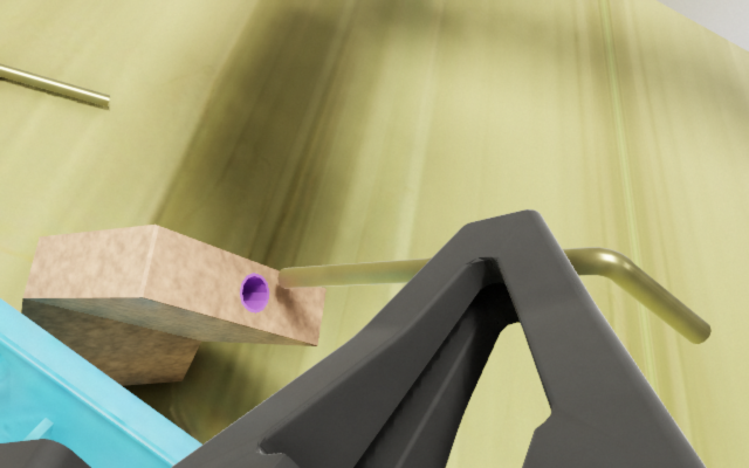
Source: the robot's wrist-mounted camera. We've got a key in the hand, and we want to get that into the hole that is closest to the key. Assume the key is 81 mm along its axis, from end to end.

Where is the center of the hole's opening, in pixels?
(254, 292)

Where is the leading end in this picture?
(285, 278)

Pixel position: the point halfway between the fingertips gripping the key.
(509, 234)

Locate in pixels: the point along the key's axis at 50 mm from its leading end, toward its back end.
(491, 267)

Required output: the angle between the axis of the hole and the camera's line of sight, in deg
44°

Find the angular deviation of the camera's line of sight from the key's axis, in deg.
46°

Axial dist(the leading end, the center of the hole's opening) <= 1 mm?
No

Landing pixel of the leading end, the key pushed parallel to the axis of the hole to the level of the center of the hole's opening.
(273, 278)

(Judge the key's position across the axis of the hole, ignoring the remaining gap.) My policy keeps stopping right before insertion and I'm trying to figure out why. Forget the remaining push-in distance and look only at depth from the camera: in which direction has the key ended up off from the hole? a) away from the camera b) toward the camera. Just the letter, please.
a

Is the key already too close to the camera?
No

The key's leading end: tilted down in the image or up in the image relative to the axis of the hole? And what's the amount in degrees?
Down, 1°

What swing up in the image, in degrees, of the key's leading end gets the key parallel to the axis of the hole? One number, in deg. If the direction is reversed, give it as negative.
1
